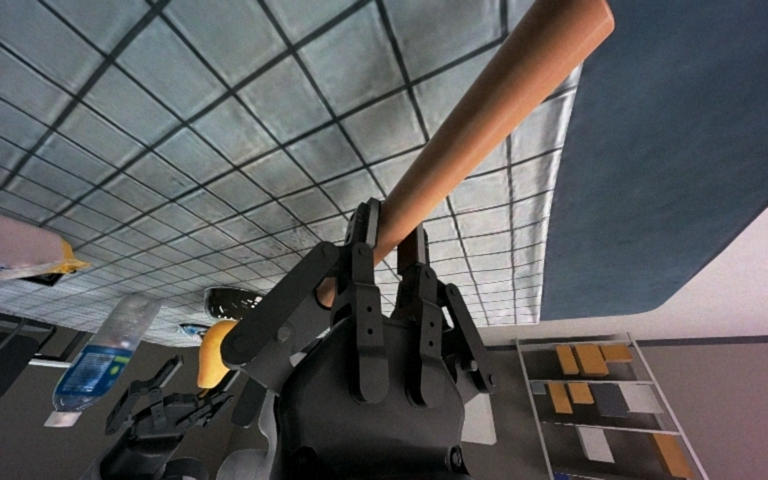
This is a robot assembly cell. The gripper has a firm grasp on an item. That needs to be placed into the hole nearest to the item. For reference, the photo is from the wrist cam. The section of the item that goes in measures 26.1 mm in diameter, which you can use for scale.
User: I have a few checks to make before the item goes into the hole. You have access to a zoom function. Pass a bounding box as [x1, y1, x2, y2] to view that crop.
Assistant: [280, 240, 380, 340]
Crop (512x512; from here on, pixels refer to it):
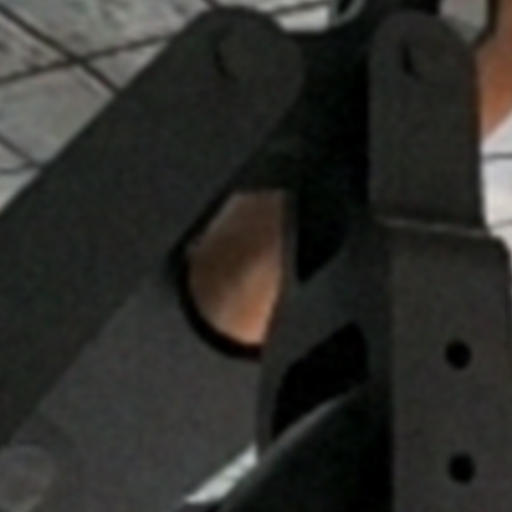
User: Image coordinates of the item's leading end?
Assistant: [253, 279]
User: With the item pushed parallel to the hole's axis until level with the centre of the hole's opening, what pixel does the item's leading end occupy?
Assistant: [248, 284]
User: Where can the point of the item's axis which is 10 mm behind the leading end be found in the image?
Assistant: [270, 259]
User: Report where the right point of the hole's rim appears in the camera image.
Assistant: [321, 298]
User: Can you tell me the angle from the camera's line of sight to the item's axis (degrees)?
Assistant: 30 degrees
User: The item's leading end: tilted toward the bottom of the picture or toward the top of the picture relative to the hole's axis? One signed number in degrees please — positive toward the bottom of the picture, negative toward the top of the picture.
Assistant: 5
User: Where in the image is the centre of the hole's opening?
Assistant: [251, 285]
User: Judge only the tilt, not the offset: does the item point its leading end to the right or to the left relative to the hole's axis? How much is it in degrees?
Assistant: 0 degrees
